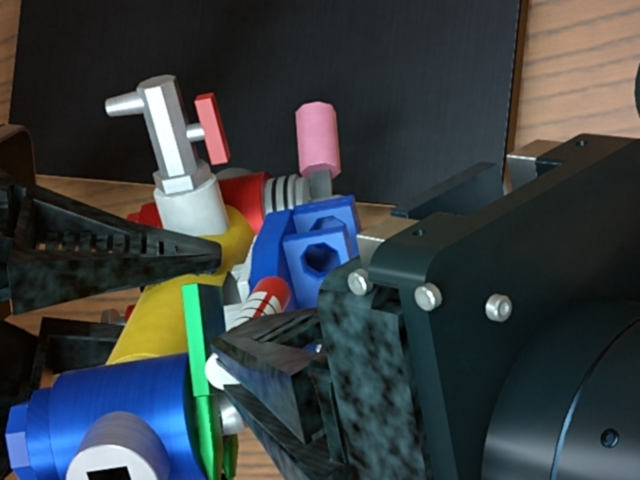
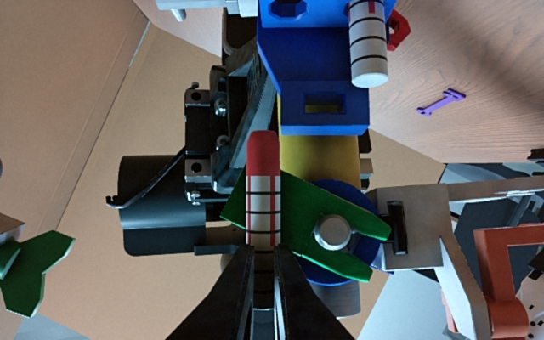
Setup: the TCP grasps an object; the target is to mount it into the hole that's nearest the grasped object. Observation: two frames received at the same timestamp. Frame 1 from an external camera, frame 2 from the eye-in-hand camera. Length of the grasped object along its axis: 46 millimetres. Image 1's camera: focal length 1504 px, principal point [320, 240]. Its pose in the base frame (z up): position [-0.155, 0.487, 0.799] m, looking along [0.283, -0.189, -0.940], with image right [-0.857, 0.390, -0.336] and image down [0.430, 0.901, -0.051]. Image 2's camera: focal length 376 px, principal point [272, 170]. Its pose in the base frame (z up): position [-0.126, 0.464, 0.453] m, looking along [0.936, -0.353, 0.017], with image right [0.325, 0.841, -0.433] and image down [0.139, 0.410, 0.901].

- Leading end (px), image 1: [275, 288]
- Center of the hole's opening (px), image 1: [320, 261]
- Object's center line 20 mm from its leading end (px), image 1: [254, 322]
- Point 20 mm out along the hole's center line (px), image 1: [311, 291]
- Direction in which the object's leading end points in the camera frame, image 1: [0.23, -0.38, 0.90]
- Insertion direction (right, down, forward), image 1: [0.12, -0.37, 0.92]
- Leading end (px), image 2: [263, 131]
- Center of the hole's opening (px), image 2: [288, 9]
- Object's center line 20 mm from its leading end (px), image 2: [263, 206]
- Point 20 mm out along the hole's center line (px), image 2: [289, 81]
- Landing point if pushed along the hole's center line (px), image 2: [263, 22]
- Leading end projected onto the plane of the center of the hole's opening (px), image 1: [292, 241]

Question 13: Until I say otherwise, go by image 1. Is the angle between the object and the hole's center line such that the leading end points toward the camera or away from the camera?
Toward

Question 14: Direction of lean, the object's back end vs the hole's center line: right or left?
Left

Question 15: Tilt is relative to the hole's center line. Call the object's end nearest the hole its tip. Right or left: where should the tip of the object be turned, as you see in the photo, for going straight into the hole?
left

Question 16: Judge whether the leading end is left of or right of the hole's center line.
Left

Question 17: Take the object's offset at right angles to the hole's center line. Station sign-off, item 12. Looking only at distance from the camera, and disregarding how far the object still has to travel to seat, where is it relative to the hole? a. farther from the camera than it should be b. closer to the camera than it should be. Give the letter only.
b

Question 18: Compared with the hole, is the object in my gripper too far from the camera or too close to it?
It's too close to the camera.

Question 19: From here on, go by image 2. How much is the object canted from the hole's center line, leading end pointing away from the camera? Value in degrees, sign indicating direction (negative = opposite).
-6

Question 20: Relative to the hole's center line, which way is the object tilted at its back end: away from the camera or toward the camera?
Away
